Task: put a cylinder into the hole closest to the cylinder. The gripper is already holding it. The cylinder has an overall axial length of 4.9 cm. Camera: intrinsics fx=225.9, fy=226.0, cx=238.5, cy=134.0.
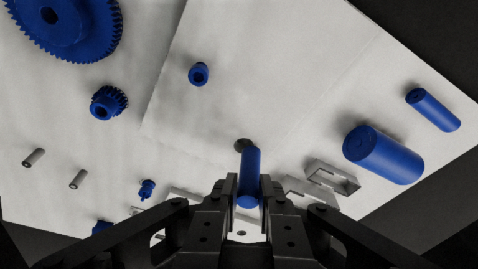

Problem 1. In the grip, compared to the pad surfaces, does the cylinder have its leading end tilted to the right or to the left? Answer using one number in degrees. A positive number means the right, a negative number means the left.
2.6

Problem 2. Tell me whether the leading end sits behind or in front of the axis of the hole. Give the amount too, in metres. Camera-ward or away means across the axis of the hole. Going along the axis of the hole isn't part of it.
Behind, 0.0045 m

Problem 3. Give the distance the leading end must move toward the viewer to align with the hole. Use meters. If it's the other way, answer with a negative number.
0.0045

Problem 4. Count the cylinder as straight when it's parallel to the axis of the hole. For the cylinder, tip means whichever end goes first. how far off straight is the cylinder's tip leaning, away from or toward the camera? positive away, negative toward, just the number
-2.7°

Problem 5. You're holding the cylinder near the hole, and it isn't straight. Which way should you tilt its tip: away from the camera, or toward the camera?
away

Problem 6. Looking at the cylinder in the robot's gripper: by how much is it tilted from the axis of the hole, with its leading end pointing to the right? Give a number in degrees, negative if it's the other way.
5.9

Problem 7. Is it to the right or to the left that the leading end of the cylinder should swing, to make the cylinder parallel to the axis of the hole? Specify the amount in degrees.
Left, 5.9°

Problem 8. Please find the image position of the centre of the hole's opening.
(243, 146)

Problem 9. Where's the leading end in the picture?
(251, 151)

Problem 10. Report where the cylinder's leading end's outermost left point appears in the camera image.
(241, 151)

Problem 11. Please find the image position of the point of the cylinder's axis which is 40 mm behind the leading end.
(248, 191)

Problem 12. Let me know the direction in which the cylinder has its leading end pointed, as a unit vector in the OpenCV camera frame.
[0.10, -0.64, 0.76]

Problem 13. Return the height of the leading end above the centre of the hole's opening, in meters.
0.0025 m

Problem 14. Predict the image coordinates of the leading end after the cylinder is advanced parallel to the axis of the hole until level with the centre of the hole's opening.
(251, 149)
